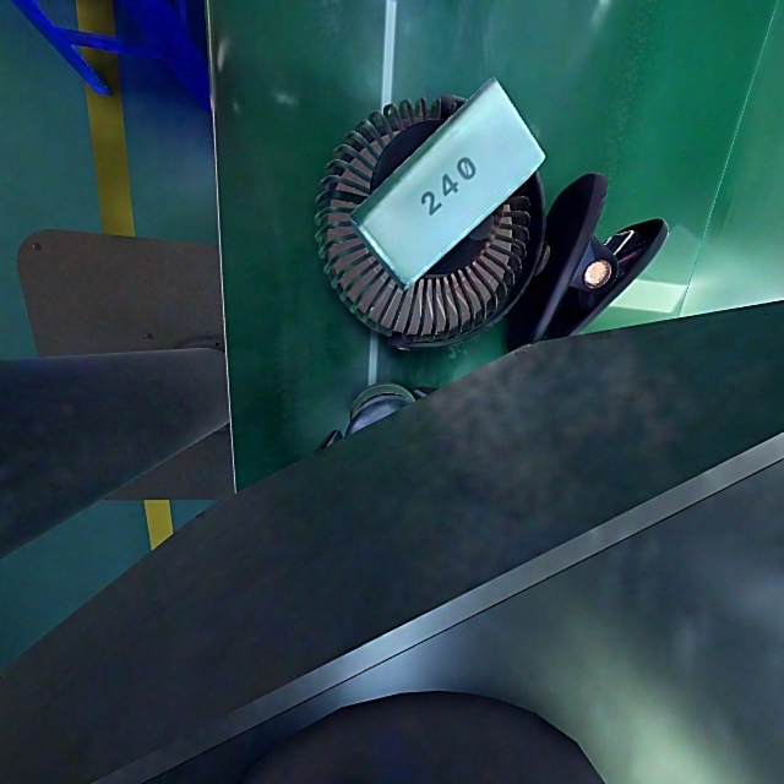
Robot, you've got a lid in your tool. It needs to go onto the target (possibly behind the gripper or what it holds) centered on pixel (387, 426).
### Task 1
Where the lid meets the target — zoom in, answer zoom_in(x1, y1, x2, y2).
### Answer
zoom_in(310, 360, 450, 500)
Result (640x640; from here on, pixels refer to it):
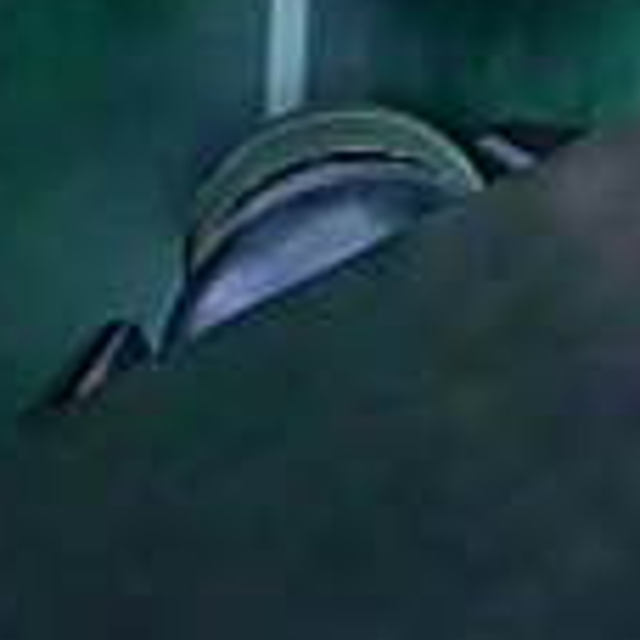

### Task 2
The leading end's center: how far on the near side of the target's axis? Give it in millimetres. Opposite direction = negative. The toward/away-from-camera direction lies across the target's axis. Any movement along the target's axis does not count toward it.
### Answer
-1

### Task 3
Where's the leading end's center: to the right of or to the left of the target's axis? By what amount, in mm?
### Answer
right, 1 mm

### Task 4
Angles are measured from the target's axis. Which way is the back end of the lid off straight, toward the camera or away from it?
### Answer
Toward the camera, by 5°.

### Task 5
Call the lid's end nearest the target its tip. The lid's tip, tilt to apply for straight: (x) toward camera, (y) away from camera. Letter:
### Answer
x
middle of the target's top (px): (354, 306)
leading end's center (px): (367, 352)
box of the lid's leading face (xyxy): [172, 161, 559, 535]
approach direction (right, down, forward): [-0.09, -0.22, 0.97]
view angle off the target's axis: 21°
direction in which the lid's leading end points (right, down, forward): [-0.06, -0.13, 0.99]

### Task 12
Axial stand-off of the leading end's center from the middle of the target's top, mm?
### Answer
Can't tell exactly from this far: about 13 to 34 mm. A closer look would settle it.
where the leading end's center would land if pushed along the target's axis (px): (359, 312)
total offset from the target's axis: 1 mm
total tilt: 5°
